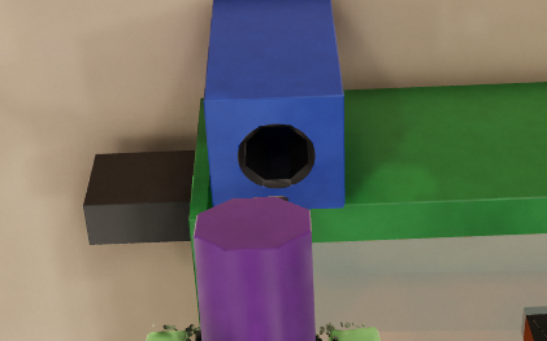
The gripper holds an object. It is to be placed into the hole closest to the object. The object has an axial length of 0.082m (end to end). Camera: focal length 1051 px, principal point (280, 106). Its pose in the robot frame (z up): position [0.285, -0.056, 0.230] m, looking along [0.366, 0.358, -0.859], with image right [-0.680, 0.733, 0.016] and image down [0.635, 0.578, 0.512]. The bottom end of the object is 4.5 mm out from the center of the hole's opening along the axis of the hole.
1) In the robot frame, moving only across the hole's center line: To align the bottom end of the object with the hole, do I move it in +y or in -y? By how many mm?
-y, 6 mm
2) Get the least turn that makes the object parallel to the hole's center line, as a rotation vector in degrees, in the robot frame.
[-8, 7, 0]
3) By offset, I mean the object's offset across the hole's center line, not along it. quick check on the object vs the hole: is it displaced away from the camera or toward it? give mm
away from the camera, 10 mm
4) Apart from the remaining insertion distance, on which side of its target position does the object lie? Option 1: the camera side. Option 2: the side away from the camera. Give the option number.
2
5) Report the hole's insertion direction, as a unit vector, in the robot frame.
[0.00, 0.00, -1.00]
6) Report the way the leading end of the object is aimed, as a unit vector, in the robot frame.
[0.13, 0.14, -0.98]
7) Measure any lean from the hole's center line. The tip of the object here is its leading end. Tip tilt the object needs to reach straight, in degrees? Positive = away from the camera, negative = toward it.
-11°
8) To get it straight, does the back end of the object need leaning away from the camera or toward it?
Away from the camera
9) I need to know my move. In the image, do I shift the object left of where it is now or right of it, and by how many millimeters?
Right of it, 2 mm
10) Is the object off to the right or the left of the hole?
It's off to the left.
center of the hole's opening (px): (276, 156)
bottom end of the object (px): (270, 209)
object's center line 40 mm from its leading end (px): (268, 311)
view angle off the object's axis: 26°
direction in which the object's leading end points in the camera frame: [0.00, -0.34, 0.94]
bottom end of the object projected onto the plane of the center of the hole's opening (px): (269, 196)
